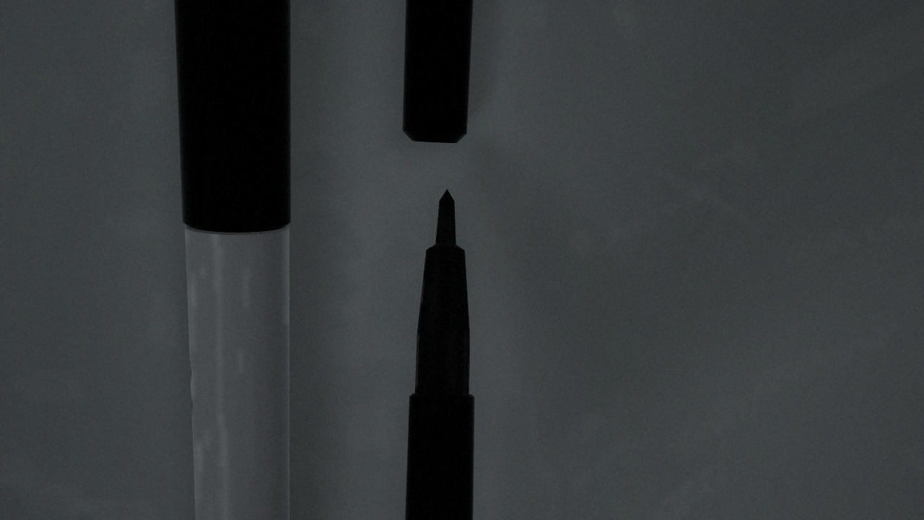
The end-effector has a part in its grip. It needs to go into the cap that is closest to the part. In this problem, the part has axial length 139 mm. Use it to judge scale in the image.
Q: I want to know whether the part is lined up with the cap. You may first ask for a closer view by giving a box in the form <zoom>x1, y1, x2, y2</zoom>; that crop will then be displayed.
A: <zoom>280, 80, 560, 360</zoom>
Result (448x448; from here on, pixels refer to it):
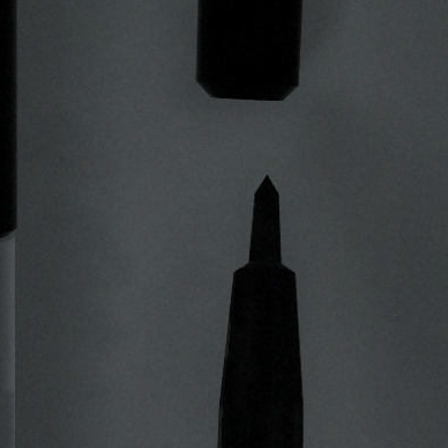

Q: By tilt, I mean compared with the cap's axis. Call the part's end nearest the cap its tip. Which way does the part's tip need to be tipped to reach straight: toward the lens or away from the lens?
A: Toward the lens, by 24°.

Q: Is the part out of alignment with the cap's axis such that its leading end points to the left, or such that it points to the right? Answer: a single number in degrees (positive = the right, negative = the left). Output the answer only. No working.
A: -1

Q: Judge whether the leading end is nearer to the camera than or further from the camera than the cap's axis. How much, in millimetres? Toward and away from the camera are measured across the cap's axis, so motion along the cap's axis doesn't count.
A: Unclear from this view: somewhere between 9.0 mm nearer and 12.0 mm further. A closer look or another angle would help.
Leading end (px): (267, 174)
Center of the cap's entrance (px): (246, 98)
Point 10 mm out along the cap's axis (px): (243, 199)
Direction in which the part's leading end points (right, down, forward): [0.02, -0.98, 0.21]
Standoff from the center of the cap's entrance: 7.2 mm
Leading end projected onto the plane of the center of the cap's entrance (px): (270, 100)
